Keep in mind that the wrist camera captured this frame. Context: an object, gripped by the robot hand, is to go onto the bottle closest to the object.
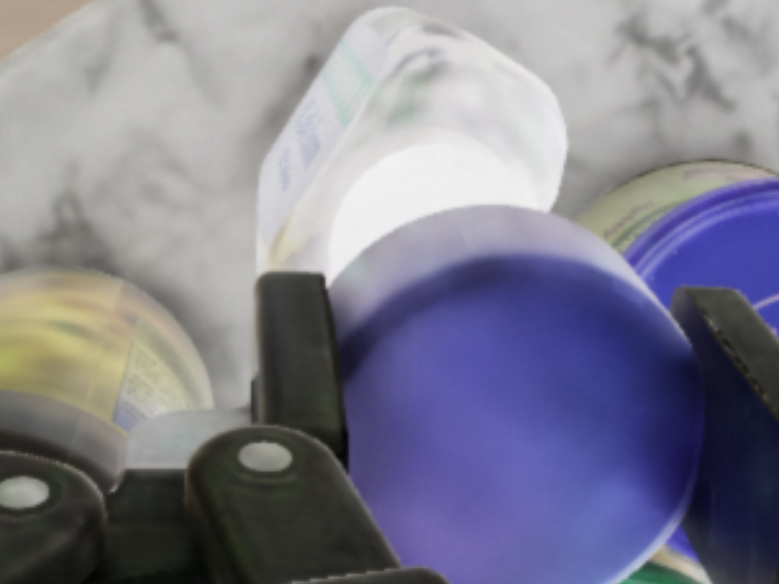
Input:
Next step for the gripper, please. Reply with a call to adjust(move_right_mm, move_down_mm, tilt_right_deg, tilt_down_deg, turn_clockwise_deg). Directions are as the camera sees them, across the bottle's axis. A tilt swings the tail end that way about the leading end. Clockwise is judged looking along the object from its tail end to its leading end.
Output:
adjust(6.8, 7.1, -2, -6, 0)
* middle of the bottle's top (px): (437, 250)
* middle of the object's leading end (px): (479, 377)
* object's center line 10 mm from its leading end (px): (497, 416)
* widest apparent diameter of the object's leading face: 372 px
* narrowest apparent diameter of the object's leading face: 329 px
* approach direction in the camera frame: [0.00, -0.21, 0.98]
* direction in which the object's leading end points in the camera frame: [-0.05, -0.31, 0.95]
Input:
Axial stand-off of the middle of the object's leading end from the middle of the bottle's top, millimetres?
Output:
Can't tell exactly from nearly end-on: probably 91 to 119 mm. A side view would settle it.
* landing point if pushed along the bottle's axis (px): (397, 208)
